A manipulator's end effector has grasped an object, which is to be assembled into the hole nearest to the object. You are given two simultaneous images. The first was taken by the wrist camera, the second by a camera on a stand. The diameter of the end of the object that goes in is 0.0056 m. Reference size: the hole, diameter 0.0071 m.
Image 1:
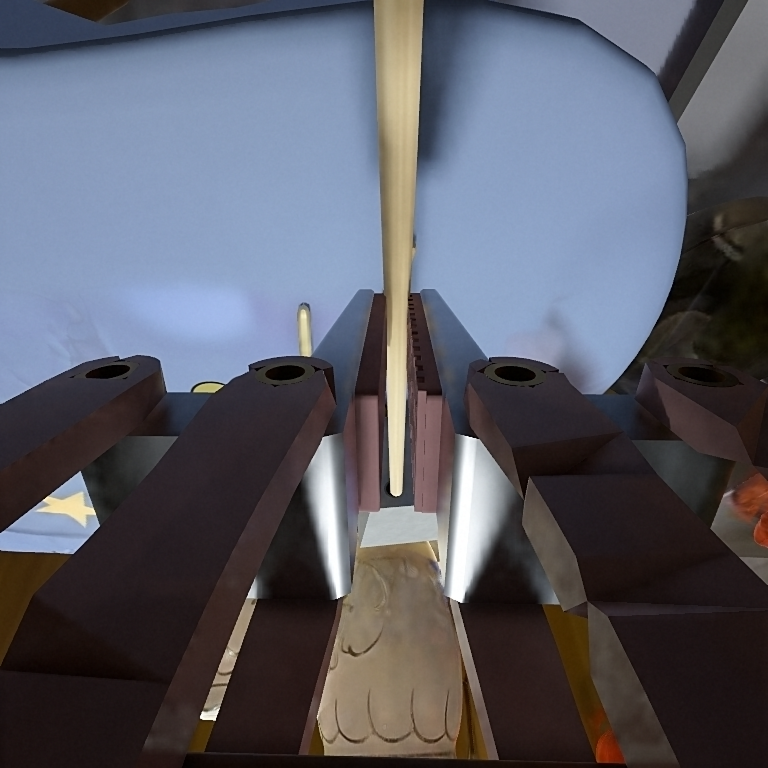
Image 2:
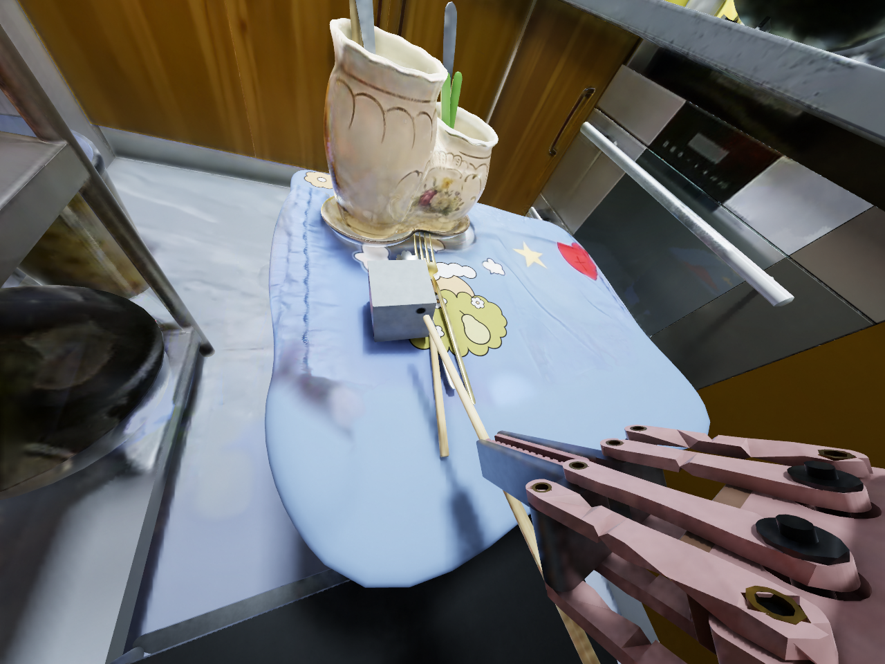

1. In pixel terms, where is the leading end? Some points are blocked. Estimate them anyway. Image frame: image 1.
(396,491)
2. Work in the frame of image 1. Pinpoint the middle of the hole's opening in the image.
(393,489)
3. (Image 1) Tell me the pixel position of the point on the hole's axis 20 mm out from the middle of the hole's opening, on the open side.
(400,468)
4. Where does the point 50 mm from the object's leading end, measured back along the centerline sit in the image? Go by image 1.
(396,435)
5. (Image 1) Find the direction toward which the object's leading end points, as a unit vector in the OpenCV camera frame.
[0.02, 0.60, 0.80]
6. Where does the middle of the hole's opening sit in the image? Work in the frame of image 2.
(420,310)
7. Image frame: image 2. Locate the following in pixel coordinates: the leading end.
(425,316)
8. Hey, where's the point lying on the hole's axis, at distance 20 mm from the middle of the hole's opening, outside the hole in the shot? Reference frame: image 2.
(425,331)
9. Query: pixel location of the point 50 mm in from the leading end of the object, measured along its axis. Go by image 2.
(452,371)
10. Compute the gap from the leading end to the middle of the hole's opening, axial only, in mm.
10.2 mm
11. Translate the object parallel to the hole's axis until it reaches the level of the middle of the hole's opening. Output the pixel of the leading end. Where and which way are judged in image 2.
(423,306)
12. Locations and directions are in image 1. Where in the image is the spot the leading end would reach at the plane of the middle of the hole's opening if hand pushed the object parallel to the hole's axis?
(392,501)
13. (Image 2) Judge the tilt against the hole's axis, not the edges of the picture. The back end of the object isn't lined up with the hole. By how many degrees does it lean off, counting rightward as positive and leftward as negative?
+9.8°
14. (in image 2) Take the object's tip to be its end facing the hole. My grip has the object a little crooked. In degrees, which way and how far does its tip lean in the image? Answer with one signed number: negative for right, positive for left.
9.8°
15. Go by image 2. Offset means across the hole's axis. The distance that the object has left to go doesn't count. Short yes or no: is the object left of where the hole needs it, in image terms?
No
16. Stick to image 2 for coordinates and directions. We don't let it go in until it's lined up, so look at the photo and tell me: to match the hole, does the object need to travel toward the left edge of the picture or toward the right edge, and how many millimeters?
Toward the left edge, 2.8 mm
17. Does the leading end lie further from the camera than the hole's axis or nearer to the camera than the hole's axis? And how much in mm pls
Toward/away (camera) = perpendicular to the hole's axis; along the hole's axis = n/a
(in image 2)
Nearer, 5.5 mm
